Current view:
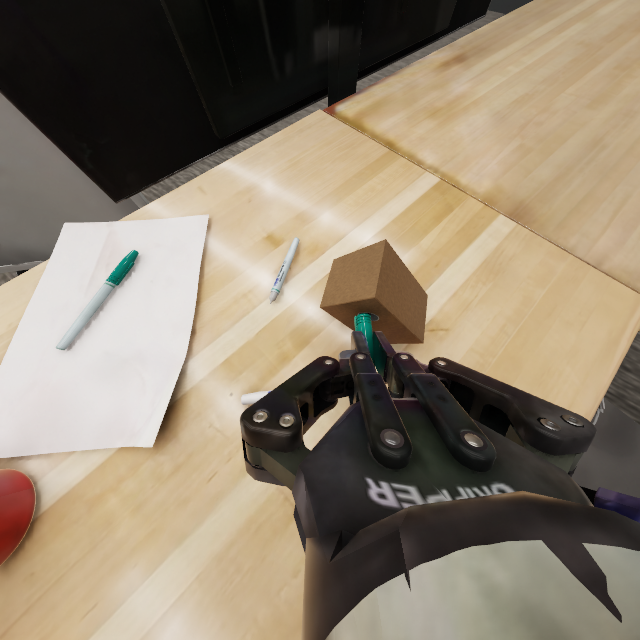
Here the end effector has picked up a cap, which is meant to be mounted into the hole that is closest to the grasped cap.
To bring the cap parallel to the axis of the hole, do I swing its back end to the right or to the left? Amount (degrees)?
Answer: 15.9 deg left

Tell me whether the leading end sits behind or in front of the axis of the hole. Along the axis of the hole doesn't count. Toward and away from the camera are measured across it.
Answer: in front

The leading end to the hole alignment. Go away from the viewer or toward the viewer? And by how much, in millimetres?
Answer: 8.2 mm away

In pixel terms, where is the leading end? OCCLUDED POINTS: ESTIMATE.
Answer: (362, 316)

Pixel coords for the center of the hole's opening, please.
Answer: (368, 316)

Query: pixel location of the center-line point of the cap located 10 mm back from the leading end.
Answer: (363, 327)

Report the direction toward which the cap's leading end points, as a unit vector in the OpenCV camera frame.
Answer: [-0.02, -0.91, 0.42]

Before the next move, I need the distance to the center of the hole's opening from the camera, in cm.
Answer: 19.0 cm

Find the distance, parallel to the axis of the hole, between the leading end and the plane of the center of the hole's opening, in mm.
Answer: 4.6 mm

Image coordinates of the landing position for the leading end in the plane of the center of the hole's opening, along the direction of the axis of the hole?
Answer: (363, 311)

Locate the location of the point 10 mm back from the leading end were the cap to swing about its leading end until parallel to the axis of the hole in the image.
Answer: (359, 327)
